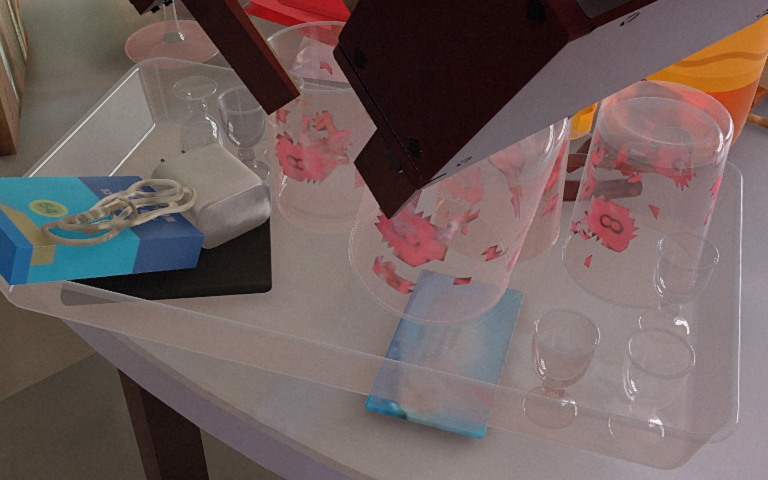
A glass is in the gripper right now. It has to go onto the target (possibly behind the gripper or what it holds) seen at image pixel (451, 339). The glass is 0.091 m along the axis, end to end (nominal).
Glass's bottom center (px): (429, 256)
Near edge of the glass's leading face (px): (420, 324)
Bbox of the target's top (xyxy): [367, 267, 525, 425]
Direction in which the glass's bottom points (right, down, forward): [-0.17, 0.59, 0.79]
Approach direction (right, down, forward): [-0.02, 0.75, 0.66]
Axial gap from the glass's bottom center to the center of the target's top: 61 mm
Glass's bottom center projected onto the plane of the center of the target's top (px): (422, 355)
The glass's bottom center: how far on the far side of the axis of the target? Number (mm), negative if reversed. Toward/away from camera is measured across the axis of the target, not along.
-11
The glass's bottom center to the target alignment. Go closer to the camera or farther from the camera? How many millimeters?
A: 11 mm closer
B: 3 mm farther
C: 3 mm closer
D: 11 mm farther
D
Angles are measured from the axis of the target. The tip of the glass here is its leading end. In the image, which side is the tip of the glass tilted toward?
Left
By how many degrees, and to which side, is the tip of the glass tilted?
10° to the left
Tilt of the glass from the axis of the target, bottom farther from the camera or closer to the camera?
Farther
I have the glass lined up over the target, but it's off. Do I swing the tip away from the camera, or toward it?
Toward the camera.
